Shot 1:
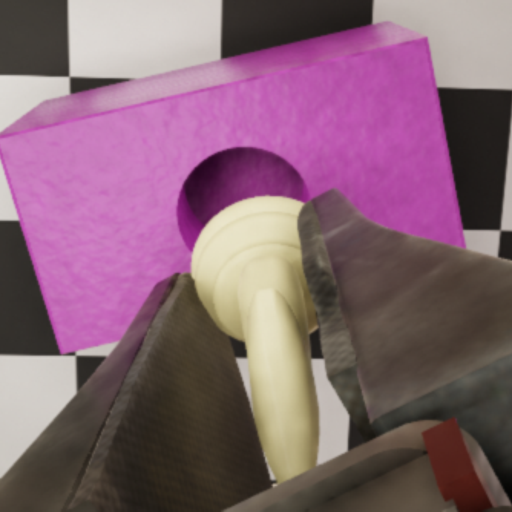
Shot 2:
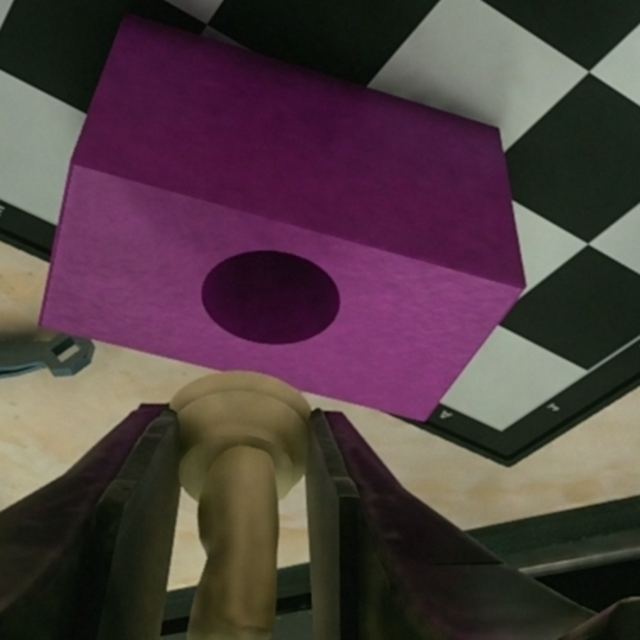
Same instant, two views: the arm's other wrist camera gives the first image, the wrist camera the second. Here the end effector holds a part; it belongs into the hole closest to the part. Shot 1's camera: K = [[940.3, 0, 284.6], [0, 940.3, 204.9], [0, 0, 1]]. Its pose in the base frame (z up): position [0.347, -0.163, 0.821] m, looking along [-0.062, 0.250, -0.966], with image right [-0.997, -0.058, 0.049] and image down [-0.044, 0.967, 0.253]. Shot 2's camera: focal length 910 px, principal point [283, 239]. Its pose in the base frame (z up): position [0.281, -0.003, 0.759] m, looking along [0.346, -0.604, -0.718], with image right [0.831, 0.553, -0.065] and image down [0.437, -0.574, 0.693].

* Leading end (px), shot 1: [268, 263]
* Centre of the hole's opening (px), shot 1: [244, 213]
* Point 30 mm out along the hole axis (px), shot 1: [245, 260]
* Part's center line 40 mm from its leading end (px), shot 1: [284, 413]
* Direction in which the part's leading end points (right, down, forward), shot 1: [-0.07, -0.42, 0.91]
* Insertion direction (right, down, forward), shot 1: [-0.05, -0.25, 0.97]
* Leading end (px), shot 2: [239, 424]
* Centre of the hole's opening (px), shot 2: [270, 300]
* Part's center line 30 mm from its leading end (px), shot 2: [231, 586]
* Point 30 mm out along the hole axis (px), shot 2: [256, 434]
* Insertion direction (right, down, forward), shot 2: [0.07, -0.69, 0.72]
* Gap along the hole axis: 29.9 mm
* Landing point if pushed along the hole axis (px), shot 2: [255, 290]
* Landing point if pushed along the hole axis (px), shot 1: [263, 216]
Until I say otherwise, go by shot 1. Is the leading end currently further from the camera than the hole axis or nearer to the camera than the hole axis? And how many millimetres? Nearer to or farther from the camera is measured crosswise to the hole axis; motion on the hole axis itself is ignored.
Further, 0.8 mm
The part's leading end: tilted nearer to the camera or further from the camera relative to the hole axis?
Nearer
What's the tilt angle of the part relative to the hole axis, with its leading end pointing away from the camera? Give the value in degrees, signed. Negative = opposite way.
-10.0
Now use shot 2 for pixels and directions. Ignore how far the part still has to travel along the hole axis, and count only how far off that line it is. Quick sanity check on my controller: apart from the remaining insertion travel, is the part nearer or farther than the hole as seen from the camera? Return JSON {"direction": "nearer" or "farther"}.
{"direction": "nearer"}
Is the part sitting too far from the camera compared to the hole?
No
